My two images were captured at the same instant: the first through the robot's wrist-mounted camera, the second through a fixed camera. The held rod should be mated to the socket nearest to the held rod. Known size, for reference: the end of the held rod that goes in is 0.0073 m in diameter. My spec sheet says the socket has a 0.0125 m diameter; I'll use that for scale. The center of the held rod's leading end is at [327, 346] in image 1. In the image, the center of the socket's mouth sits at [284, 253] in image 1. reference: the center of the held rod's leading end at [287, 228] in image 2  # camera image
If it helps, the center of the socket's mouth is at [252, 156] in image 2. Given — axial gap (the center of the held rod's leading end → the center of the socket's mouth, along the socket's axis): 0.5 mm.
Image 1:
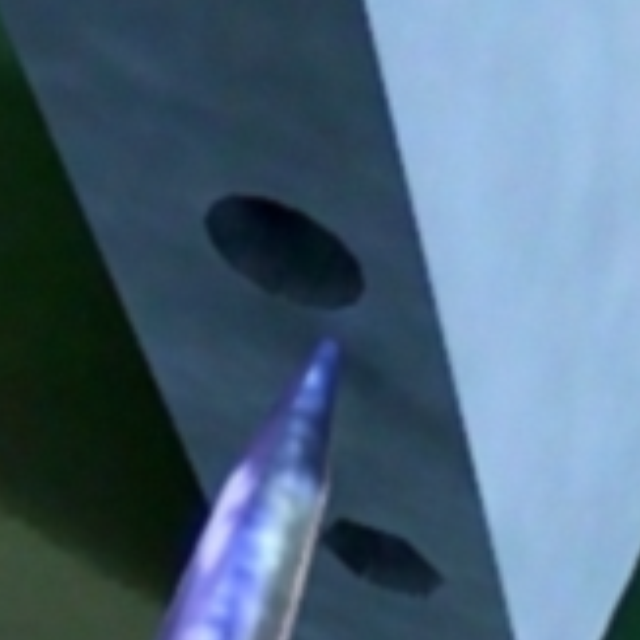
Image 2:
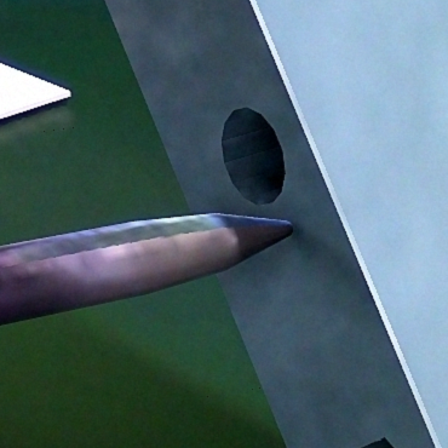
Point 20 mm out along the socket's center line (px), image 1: [156, 483]
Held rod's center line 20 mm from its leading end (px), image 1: [247, 571]
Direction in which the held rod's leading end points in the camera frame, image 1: [0.29, -0.84, 0.45]
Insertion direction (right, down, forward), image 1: [0.43, -0.83, 0.35]
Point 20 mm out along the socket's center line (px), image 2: [119, 196]
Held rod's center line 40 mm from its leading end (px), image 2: [33, 279]
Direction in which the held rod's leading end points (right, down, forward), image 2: [0.69, -0.12, 0.71]
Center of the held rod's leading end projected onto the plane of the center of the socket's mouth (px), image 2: [290, 227]
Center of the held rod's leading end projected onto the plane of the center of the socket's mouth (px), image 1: [330, 341]

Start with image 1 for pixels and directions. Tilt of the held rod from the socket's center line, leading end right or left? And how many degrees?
Left, 7.1°

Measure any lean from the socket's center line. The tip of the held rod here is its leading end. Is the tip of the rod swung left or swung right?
It's swung left.

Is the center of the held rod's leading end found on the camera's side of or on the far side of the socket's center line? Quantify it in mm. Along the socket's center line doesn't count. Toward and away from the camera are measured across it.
Far side, 8.2 mm

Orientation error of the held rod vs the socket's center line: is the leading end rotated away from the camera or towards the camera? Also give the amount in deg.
Away, 7.4°

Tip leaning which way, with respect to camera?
Away from the camera.

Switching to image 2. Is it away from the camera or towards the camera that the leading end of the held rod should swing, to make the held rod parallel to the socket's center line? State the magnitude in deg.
Towards, 9.0°
